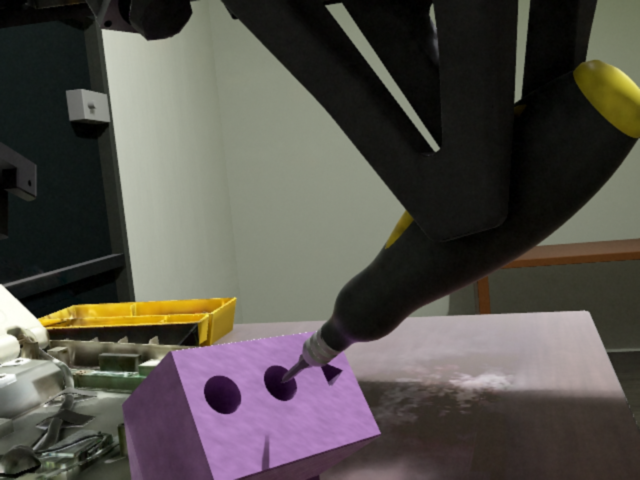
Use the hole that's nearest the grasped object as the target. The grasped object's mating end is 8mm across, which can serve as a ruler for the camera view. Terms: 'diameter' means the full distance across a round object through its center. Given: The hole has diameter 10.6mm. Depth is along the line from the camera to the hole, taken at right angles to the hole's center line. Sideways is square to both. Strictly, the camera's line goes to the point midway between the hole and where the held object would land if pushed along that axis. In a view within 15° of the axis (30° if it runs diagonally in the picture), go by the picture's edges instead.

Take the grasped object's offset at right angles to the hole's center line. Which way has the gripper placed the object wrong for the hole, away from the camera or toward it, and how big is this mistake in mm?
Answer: Toward the camera, 6 mm.

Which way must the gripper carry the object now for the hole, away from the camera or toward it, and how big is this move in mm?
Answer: Away from the camera, 6 mm.

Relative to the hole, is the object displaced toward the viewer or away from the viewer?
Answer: Toward the viewer
